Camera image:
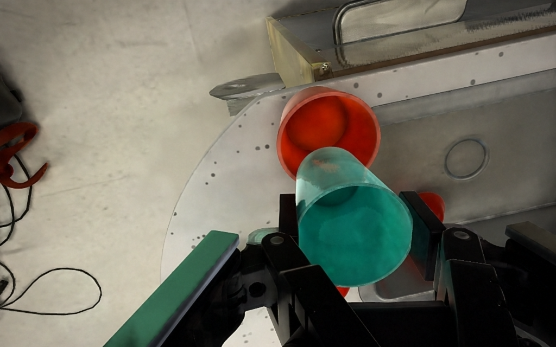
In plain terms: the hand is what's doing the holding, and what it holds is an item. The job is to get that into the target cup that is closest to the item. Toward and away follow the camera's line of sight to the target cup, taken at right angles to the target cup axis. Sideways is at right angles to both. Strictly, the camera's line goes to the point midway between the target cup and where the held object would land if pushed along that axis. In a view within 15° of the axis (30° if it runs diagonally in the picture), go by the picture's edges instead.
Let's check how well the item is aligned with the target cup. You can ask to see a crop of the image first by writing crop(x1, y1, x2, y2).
crop(160, 57, 450, 347)
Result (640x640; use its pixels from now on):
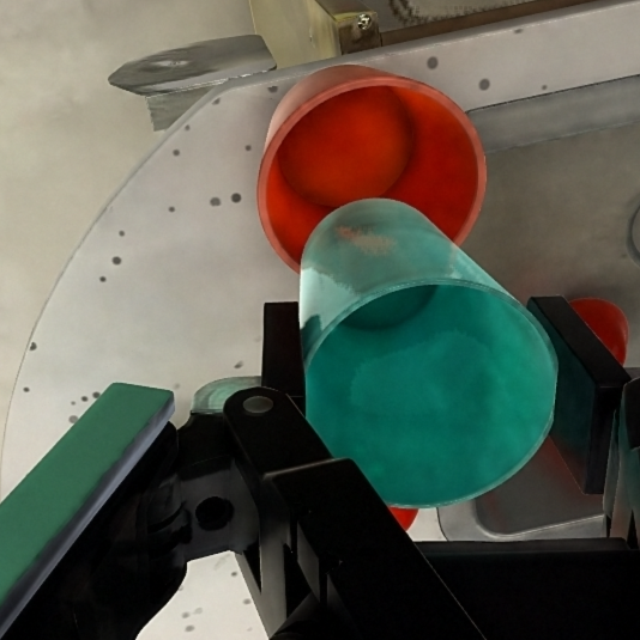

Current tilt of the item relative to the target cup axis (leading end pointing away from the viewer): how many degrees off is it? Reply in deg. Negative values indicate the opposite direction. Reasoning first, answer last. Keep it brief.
If it were straight, the item would be seen about 30° from end-on
It's seen about 24° from end-on
Its tail end leans 30 - 24 = 6° toward the viewer, so its leading end points away from the viewer
Answer: 6

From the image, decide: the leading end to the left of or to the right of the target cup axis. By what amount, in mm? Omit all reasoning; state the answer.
8.7 mm left

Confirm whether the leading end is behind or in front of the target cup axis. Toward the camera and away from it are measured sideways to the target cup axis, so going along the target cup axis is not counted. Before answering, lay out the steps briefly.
Leading end at (372, 265), target cup at (373, 191)
Gap along the axis ≈ 4.4 mm
Pushed straight in, it lands at (368, 257)
Its miss has a component of 56.7 px away from the viewer
Scale that way ≈ 3.47 px/mm
Offset = 56.7 / 3.47 = 16.3 mm
Answer: behind

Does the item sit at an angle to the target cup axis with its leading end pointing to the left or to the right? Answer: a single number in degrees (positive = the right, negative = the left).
1

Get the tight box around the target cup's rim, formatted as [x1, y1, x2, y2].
[266, 86, 478, 286]

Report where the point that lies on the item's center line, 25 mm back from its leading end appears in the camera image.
(389, 306)

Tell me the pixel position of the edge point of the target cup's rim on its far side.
(414, 274)

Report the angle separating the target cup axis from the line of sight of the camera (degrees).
25

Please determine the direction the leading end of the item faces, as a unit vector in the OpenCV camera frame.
[-0.03, -0.37, 0.93]

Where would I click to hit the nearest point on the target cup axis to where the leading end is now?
(376, 198)

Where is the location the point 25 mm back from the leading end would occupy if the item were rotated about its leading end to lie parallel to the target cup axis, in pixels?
(395, 313)
